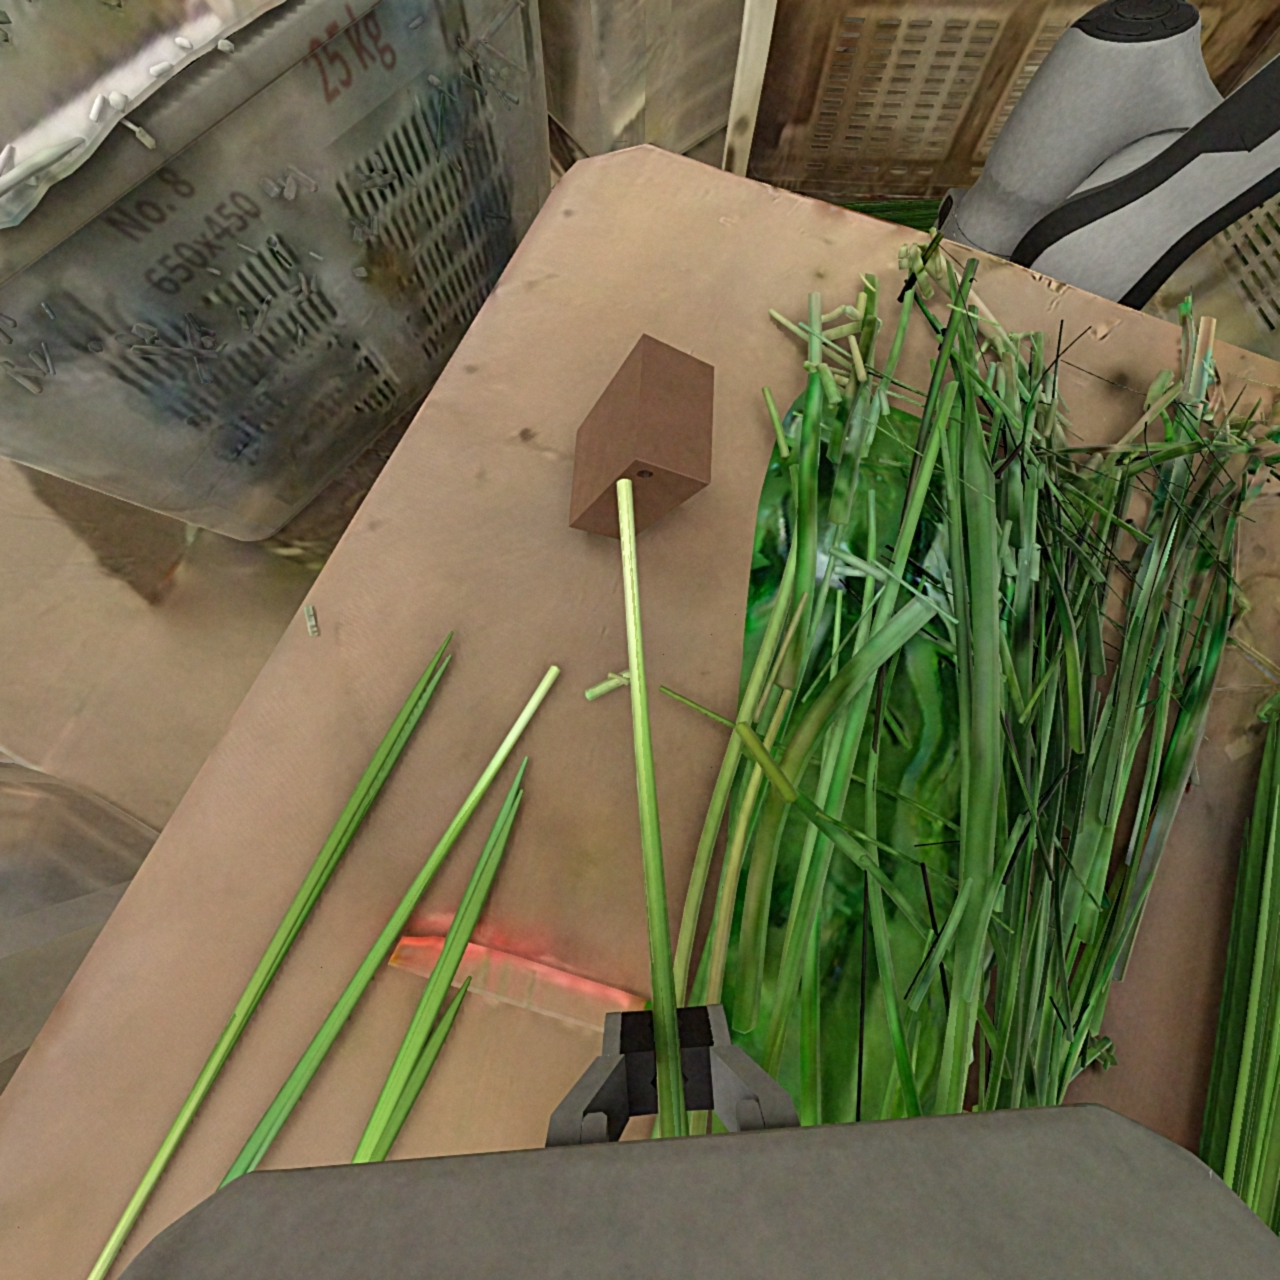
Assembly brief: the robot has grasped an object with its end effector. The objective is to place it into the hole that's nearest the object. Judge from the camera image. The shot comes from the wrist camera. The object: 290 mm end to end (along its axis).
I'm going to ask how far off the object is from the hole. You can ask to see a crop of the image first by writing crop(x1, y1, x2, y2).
crop(540, 410, 700, 570)
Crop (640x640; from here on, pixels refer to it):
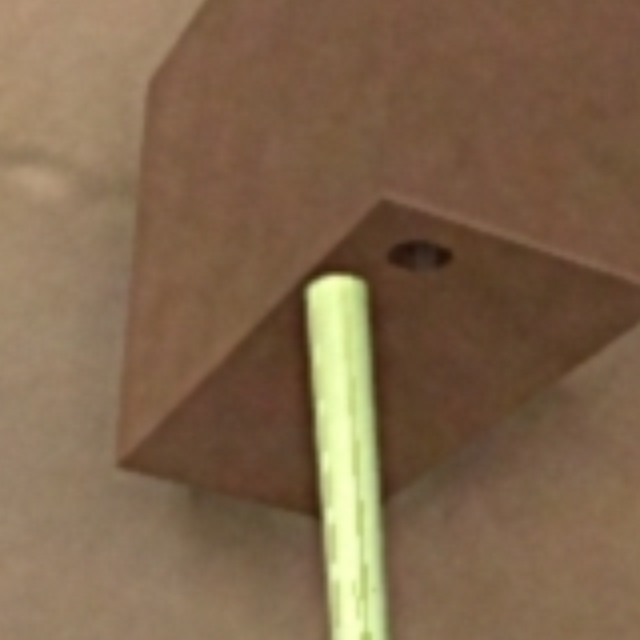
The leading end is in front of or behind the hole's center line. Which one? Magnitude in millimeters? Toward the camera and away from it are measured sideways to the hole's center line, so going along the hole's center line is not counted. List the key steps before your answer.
Leading end at (335, 275), hole at (419, 256)
Gap along the axis ≈ 5.1 mm
Pushed straight in, it lands at (339, 219)
Its miss has a component of 31.3 px toward the viewer
Scale that way ≈ 6.2 px/mm
Offset = 31.3 / 6.2 = 5.0 mm
Answer: 5.0 mm in front
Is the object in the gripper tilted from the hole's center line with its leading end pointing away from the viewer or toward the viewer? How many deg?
6 degrees toward
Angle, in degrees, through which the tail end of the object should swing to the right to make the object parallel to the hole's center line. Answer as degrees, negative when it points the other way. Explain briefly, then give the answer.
Leading end at (335, 275)
20 mm back along its center line: (352, 512)
If it were straight, that would be at (320, 503)
The difference has a component of 32.3 px to the right
At about 12.27 px/mm, that's 32.3 / 12.27 = 2.6 mm
Its tail end leans asin(2.6 / 20) = 7° that way, so its leading end points to the left
Answer: -7
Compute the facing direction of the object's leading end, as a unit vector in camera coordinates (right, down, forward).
[-0.07, -1.00, 0.07]
